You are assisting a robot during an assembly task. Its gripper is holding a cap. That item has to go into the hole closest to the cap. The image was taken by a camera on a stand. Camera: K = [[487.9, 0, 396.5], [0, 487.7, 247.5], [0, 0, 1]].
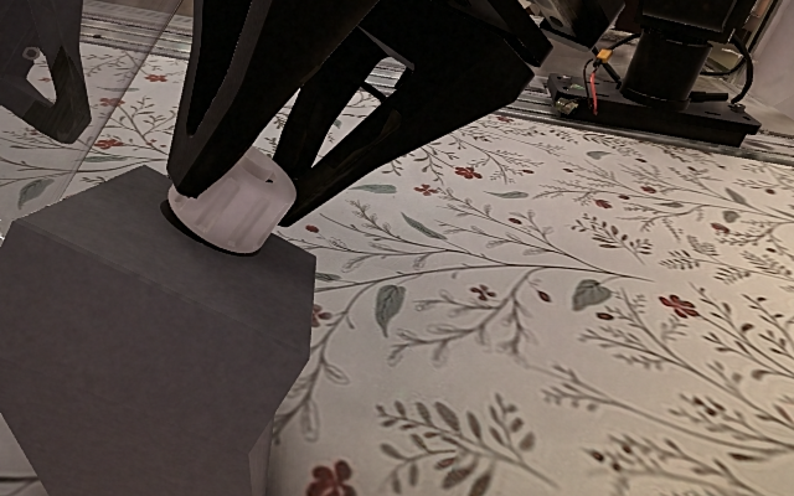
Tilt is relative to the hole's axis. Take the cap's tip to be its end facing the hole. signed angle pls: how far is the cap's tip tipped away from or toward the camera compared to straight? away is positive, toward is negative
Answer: +9°

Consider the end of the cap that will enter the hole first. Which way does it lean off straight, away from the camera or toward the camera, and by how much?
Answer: Away from the camera, 9°

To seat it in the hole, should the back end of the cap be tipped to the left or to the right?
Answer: left

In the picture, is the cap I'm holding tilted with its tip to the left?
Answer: Yes

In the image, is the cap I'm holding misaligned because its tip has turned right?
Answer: No
